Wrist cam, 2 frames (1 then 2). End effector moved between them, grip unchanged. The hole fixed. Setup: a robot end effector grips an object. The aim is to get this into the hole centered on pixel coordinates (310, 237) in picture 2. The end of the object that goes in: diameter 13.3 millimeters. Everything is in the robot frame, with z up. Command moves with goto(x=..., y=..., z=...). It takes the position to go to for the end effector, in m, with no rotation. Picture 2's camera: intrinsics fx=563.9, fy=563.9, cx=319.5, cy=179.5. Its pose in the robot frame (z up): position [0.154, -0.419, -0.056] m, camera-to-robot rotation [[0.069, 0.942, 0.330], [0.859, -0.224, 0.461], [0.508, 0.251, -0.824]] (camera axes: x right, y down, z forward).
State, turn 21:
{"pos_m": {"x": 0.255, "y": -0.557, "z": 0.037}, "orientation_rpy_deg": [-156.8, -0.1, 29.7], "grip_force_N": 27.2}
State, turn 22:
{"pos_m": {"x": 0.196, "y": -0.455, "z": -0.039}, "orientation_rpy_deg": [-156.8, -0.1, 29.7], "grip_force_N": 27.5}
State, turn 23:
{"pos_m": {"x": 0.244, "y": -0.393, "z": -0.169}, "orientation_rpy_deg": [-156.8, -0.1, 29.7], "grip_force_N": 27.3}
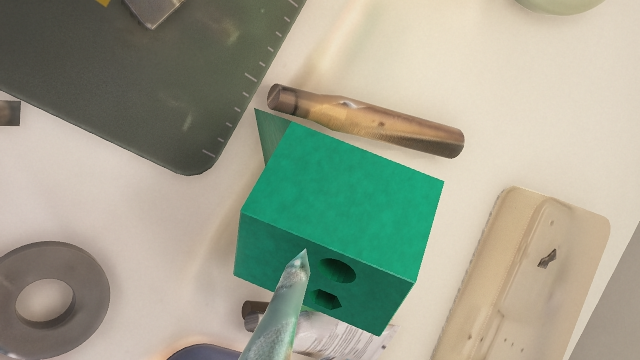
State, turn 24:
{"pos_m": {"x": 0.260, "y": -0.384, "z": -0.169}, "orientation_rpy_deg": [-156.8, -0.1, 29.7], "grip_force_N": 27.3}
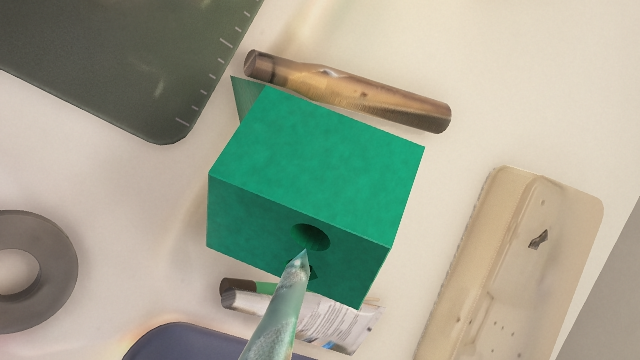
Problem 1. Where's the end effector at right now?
{"x": 0.260, "y": -0.384, "z": -0.169}

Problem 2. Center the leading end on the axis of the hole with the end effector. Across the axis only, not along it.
goto(x=0.264, y=-0.384, z=-0.172)

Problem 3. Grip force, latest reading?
27.3 N
